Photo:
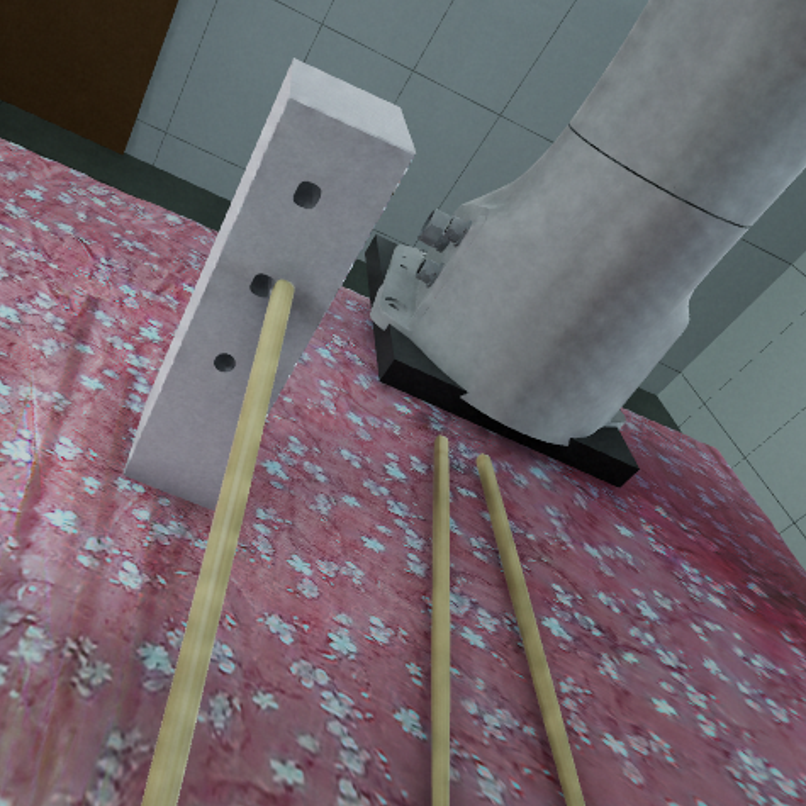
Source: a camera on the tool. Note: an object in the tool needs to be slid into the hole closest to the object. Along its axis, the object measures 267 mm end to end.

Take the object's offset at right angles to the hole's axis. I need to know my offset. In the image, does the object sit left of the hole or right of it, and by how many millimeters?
Right of it, 7 mm
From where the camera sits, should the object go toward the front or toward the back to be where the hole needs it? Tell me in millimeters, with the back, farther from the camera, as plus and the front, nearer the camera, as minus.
+2 mm
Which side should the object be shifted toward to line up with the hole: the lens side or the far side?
the far side
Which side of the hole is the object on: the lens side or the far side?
the lens side
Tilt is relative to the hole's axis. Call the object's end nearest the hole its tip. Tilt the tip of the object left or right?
Left
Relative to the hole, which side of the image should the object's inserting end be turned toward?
Left
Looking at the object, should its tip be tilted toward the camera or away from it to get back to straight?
away
